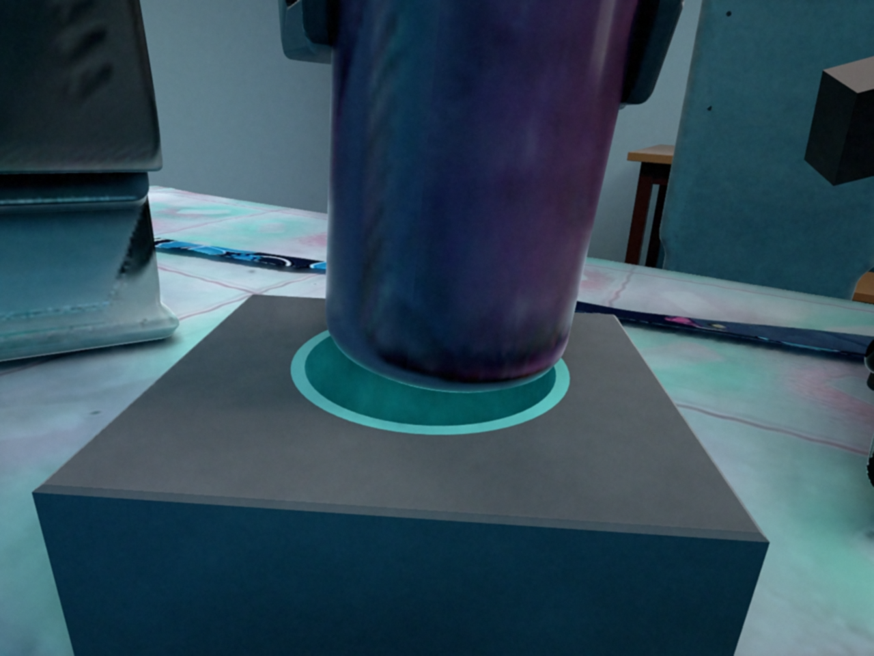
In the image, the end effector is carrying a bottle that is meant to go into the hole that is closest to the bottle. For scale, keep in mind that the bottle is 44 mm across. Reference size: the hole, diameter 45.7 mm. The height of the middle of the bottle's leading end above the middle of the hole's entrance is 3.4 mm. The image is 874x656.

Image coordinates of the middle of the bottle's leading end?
(444, 340)
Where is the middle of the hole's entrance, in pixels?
(431, 361)
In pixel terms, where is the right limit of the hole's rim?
(554, 366)
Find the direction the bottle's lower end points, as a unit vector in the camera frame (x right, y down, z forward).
[-0.10, 0.90, 0.42]
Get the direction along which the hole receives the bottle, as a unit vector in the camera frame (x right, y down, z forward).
[-0.04, 0.93, 0.37]
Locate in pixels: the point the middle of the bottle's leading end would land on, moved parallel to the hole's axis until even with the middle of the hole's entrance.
(443, 356)
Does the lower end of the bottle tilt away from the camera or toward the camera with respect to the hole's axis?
Away
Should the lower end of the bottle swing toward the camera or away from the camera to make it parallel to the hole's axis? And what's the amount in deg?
3° toward
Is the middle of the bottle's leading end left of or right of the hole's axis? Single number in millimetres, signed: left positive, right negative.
-2.3
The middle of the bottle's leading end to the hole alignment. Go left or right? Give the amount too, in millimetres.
2.3 mm left
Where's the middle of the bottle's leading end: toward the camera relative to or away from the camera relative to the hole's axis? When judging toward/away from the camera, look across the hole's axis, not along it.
Away
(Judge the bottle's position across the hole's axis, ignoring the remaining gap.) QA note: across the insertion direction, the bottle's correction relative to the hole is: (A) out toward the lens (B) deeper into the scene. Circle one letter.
A
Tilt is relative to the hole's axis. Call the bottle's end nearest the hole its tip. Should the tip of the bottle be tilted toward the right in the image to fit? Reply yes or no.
yes
